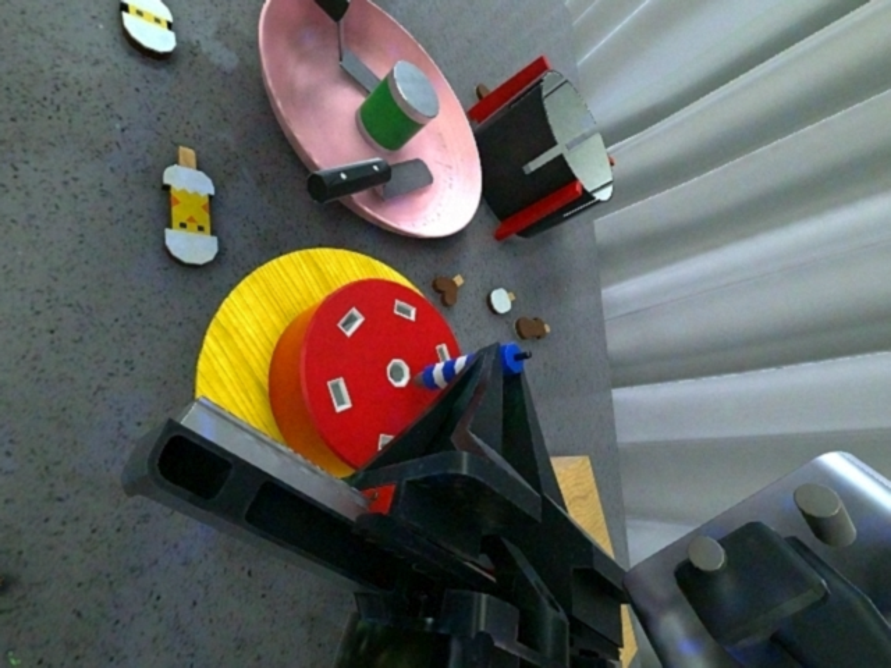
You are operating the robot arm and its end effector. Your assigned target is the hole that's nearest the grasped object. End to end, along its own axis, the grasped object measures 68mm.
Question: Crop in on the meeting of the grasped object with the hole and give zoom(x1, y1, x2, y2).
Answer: zoom(360, 340, 500, 480)
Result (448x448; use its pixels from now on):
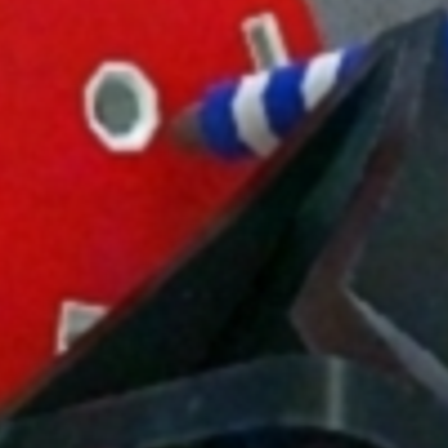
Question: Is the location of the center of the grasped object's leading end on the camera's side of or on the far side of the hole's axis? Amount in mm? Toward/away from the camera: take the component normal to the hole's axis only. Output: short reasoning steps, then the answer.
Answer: Leading end at (180, 134), hole at (122, 106)
Gap along the axis ≈ 8.7 mm
Pushed straight in, it lands at (145, 143)
Its miss has a component of 12.7 px away from the camera
Scale that way ≈ 4.84 px/mm
Offset = 12.7 / 4.84 = 2.6 mm
Answer: 2.6 mm to the far side
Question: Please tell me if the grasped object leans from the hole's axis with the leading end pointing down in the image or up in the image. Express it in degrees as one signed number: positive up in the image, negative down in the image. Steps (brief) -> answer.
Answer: Leading end at (180, 134)
20 mm back along its center line: (269, 113)
If it were straight, that would be at (268, 112)
The difference has a component of 0.9 px down in the image
At about 6.81 px/mm, that's 0.9 / 6.81 = 0.1 mm
Its back end leans asin(0.1 / 20) = 0° that way
Answer: 0
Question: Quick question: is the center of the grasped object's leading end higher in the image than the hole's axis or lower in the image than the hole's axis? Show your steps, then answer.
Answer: Leading end at (180, 134), hole at (122, 106)
Gap along the axis ≈ 8.7 mm
Pushed straight in, it lands at (145, 143)
Its miss has a component of 41.5 px down in the image
Scale that way ≈ 6.18 px/mm
Offset = 41.5 / 6.18 = 6.7 mm
Answer: Lower
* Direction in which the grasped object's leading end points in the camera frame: [-0.70, 0.24, 0.68]
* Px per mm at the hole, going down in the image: 6.2
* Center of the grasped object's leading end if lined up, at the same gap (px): (157, 96)
